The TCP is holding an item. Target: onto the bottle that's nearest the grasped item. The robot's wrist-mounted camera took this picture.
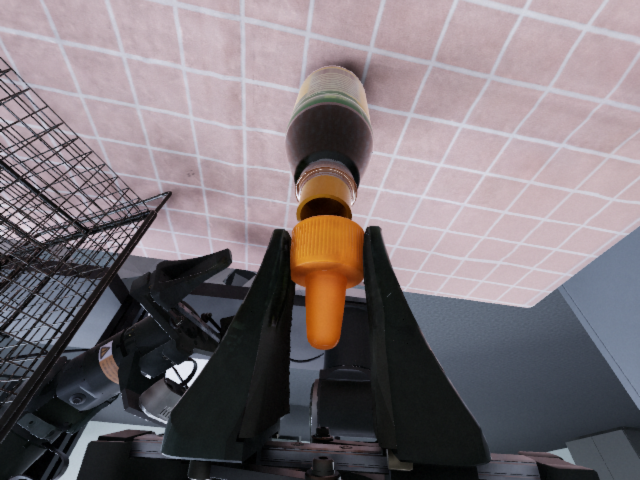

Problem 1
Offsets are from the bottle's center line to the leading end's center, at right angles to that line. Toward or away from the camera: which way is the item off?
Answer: Away from the camera

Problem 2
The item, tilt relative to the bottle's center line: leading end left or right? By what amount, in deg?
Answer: Left, 1°

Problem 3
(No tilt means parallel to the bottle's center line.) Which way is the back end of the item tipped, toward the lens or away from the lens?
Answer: Away from the lens

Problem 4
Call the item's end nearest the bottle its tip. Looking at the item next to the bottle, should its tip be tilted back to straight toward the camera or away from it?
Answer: Its tip should be tilted back away from the camera.
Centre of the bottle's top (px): [323, 216]
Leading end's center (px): [328, 235]
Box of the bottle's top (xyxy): [296, 193, 352, 236]
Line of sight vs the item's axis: 58°
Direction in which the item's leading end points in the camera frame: [0.04, -0.86, 0.51]
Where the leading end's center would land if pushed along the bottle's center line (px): [328, 219]
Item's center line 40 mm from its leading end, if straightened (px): [324, 320]
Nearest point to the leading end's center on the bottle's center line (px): [322, 233]
